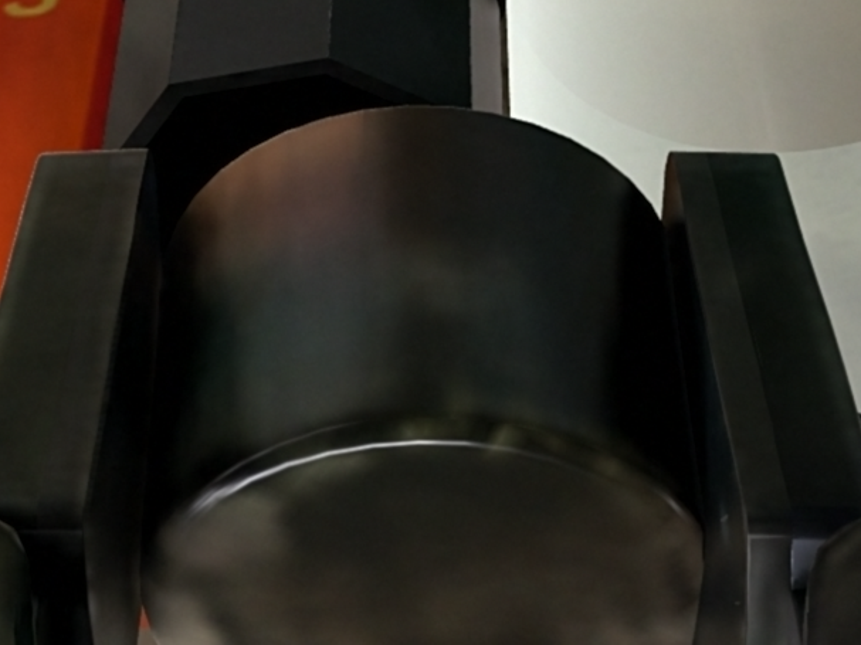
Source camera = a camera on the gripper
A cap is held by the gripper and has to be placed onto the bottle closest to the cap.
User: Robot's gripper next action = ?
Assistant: Tilt the cap's back end 3 degrees to the far side, pivoting on its leading end. Shift the cap 8.0 mm left. Then slide it straight on.
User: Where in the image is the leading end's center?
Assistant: (417, 288)
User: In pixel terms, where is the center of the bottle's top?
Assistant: (302, 200)
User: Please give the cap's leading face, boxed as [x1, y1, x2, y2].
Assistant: [162, 102, 675, 447]
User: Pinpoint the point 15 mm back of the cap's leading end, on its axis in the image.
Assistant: (421, 475)
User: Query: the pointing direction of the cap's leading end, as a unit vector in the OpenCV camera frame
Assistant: [0.03, -0.64, 0.77]
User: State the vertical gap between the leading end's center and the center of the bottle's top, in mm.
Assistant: 7.9
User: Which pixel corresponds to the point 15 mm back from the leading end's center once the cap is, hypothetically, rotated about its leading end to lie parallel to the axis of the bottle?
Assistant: (416, 481)
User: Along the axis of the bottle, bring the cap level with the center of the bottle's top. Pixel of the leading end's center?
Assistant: (418, 197)
